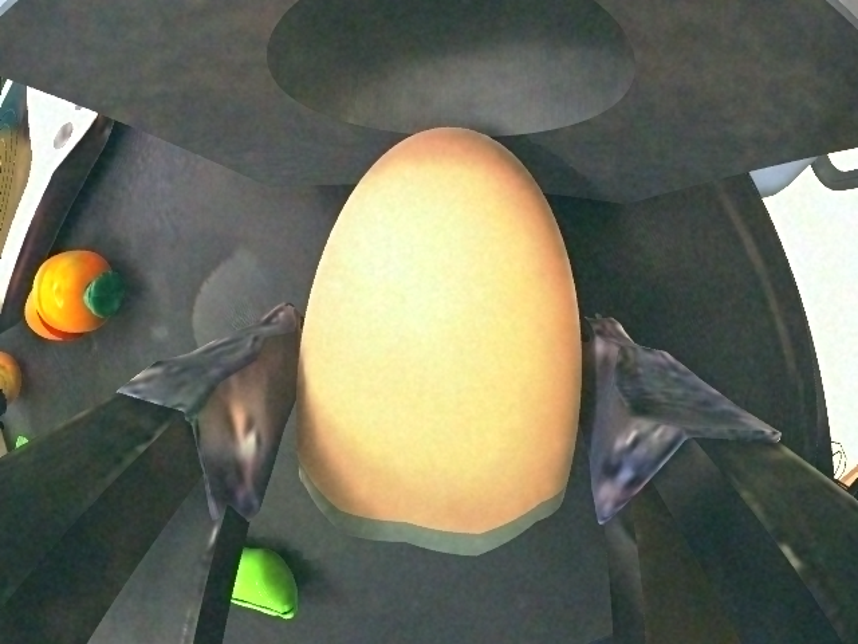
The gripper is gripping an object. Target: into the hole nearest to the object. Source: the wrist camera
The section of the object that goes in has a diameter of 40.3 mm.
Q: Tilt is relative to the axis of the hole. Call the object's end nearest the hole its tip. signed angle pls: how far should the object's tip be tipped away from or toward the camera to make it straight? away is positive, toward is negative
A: +2°
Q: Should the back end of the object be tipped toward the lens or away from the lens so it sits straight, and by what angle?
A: Toward the lens, 2°
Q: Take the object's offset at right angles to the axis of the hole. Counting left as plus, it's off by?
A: -0.6 mm
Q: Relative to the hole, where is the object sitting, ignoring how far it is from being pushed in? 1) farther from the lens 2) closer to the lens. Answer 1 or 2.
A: 1
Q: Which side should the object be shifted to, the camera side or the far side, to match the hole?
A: The camera side, 11.0 mm.
